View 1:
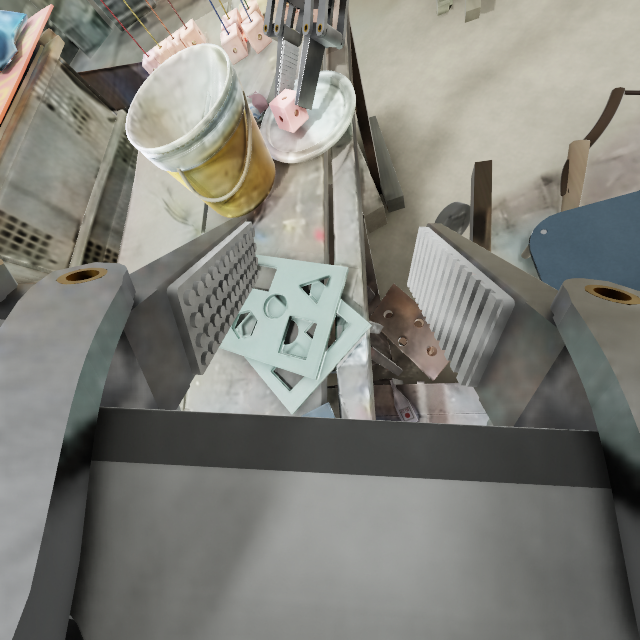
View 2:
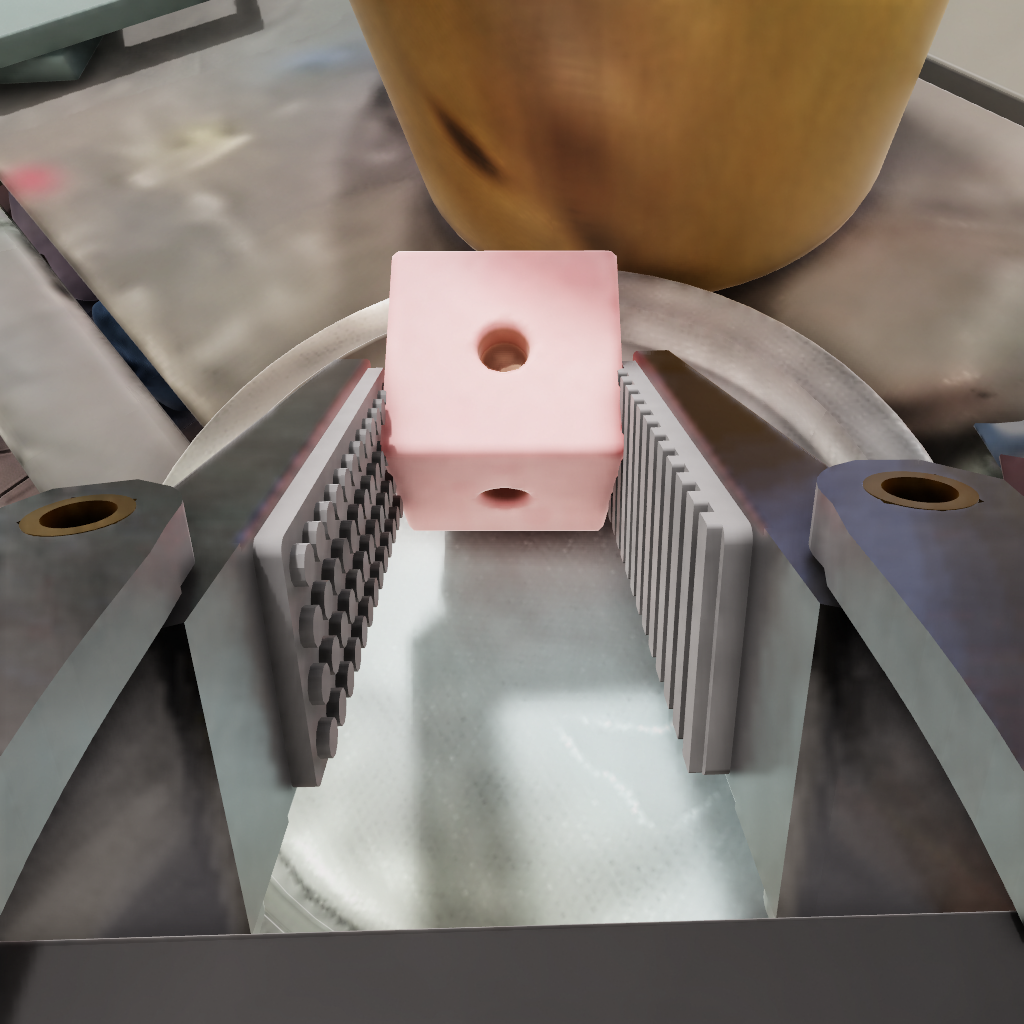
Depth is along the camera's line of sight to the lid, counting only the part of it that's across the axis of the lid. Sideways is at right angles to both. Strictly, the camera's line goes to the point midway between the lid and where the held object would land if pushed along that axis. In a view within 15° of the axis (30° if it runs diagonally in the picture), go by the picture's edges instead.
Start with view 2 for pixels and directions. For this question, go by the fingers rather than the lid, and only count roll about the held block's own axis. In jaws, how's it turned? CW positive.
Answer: +2°

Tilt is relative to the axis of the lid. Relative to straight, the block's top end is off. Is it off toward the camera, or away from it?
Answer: toward

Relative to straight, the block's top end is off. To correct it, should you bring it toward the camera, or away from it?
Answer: away

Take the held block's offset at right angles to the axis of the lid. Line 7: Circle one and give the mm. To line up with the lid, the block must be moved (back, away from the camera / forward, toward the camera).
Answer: Forward, toward the camera, 21 mm

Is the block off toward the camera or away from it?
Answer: away

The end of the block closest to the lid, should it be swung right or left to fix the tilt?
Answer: It should be swung right.

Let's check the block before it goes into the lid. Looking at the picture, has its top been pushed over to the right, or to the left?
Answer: Right
